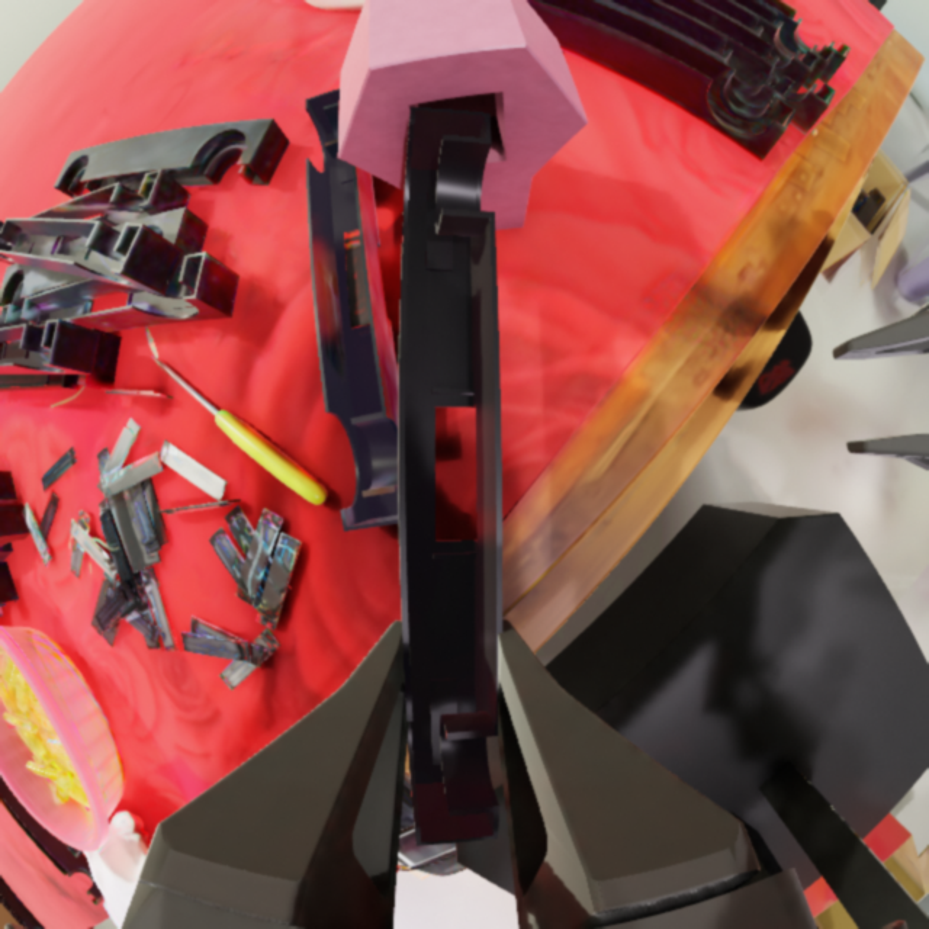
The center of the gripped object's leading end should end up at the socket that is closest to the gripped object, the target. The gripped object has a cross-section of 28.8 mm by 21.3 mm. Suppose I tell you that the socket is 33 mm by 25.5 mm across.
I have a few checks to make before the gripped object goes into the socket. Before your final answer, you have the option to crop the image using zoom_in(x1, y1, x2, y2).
zoom_in(260, 0, 740, 480)
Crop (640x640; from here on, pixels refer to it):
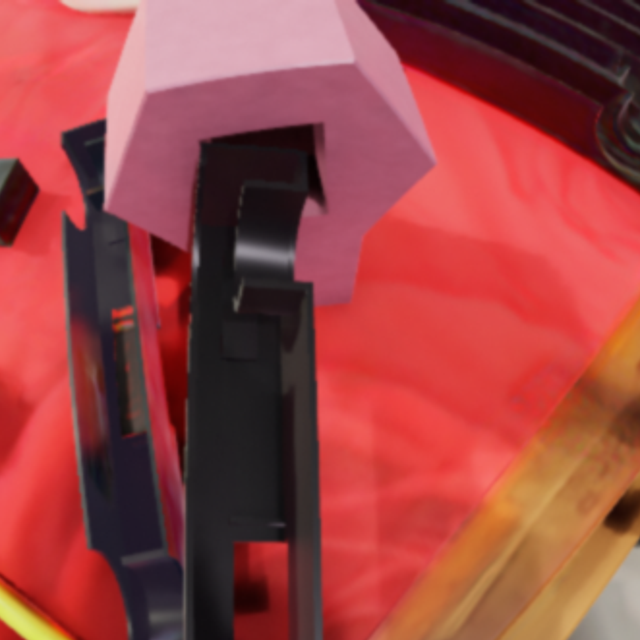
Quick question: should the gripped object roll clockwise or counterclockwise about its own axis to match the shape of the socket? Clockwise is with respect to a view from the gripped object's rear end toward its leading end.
Counterclockwise
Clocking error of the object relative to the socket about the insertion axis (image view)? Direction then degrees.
CW 14 deg
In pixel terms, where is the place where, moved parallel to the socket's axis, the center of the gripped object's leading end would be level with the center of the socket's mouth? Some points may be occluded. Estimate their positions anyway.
(244, 180)
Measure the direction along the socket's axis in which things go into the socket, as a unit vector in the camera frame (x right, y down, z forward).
[-0.11, -0.99, 0.02]
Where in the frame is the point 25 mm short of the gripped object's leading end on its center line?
(244, 276)
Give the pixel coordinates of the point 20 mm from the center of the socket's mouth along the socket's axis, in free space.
(279, 245)
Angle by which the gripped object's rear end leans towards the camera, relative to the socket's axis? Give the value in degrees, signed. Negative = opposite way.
1
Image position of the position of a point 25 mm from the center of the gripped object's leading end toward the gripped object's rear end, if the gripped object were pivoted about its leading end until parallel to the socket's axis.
(257, 276)
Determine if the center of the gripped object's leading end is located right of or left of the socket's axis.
Left
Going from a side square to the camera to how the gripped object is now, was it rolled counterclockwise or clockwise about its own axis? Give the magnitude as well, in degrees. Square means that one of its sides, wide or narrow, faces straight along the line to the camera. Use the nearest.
6° clockwise
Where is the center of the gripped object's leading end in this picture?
(245, 188)
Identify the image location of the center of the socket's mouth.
(269, 179)
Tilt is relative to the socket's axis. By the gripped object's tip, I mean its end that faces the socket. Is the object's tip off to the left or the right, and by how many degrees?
The right, 6°
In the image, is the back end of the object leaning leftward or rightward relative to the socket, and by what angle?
Leftward, 6°
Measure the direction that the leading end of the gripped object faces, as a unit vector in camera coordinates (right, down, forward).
[-0.01, -1.00, 0.03]
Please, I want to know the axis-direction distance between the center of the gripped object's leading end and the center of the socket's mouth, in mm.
2.7
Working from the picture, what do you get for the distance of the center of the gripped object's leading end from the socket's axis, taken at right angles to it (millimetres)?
5.5
